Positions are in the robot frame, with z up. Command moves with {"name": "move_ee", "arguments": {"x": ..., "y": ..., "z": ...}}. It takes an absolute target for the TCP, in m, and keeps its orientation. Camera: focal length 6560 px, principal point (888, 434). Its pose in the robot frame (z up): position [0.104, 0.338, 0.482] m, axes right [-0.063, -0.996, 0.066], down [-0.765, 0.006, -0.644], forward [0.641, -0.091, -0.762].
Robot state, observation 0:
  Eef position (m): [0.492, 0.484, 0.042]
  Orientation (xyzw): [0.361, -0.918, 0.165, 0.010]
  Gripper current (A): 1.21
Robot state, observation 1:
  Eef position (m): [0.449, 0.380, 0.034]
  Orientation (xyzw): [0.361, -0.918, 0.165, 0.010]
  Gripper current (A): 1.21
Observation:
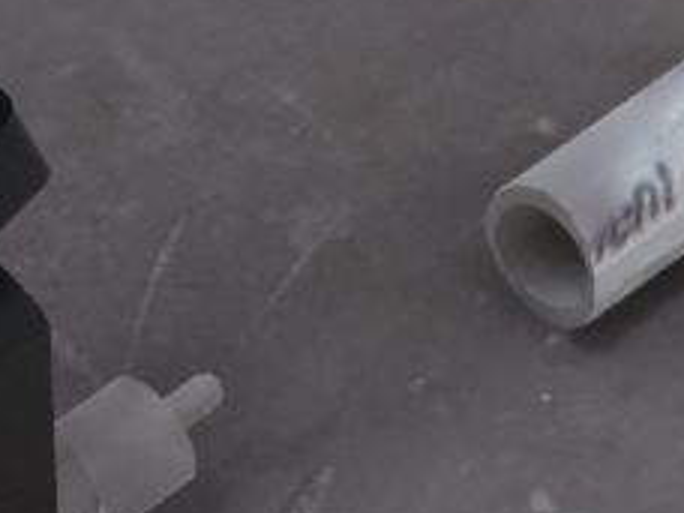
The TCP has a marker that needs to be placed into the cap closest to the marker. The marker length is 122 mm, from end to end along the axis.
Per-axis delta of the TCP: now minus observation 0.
[-0.043, -0.104, -0.008]

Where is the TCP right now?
[0.449, 0.380, 0.034]

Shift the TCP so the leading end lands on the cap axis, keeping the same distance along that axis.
{"name": "move_ee", "arguments": {"x": 0.446, "y": 0.377, "z": 0.027}}
